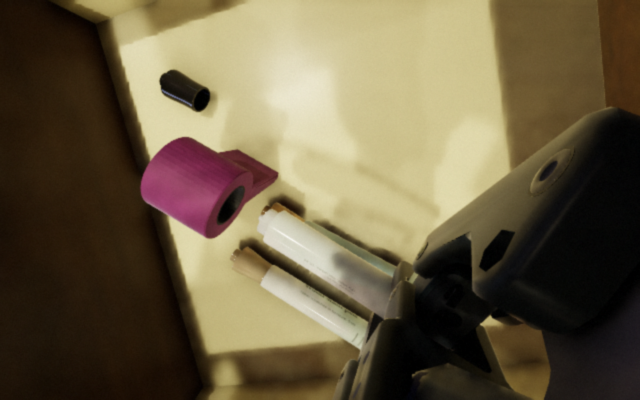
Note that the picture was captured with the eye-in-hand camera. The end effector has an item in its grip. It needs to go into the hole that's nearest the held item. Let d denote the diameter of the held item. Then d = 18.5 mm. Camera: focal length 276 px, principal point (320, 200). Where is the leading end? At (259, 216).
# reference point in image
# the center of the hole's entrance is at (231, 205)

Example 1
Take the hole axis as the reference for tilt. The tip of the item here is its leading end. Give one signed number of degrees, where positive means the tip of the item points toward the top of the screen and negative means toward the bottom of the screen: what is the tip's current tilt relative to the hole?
2

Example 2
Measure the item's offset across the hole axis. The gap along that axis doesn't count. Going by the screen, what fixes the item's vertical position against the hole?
Bring it lower

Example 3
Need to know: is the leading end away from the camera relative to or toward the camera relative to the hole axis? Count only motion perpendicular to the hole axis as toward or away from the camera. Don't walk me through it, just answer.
Away

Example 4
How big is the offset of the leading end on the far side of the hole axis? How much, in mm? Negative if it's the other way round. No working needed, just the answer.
6.8

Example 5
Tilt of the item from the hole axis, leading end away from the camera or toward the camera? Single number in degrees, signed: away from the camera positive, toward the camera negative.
9

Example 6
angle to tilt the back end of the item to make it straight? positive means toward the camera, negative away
-9°
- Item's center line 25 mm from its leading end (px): (300, 242)
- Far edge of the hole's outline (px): (236, 208)
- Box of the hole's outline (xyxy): [218, 187, 243, 223]
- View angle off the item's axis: 68 degrees
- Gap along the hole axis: 12.8 mm
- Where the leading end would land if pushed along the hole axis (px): (237, 203)
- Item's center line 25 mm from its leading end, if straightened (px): (302, 241)
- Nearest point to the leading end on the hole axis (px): (254, 218)
